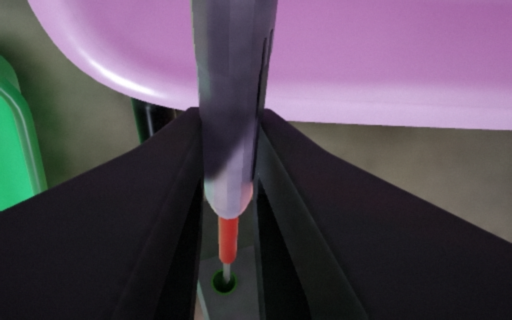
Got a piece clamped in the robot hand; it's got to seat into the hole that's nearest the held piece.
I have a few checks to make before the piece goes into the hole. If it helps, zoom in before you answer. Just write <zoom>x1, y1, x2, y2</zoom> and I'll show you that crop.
<zoom>170, 220, 270, 320</zoom>
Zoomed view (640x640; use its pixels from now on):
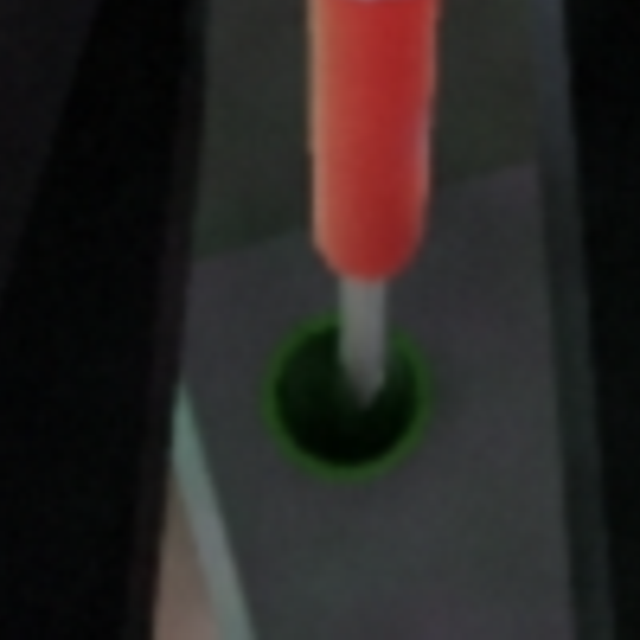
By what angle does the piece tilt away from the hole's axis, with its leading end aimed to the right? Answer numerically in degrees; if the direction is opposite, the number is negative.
+1
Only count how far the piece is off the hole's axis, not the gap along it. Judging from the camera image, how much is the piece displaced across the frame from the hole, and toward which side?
0.8 mm toward the right
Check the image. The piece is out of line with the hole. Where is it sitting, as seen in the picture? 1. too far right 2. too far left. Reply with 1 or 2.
1
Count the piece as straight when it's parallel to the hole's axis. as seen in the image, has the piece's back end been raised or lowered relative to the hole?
it's been raised.
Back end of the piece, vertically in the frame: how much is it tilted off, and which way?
5°, up
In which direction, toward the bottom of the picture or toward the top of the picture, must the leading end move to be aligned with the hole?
up
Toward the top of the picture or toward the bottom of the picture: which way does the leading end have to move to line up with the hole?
up
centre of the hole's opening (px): x=347, y=395
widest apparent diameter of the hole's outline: 144 px
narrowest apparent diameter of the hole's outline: 140 px
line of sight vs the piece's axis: 19°
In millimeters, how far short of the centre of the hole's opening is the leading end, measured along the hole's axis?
Hard to tell when looking along the axis: about 0 to 17 mm. A side view would settle it.
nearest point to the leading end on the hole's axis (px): x=349, y=364
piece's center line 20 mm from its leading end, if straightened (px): x=375, y=285
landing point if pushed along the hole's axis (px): x=361, y=428
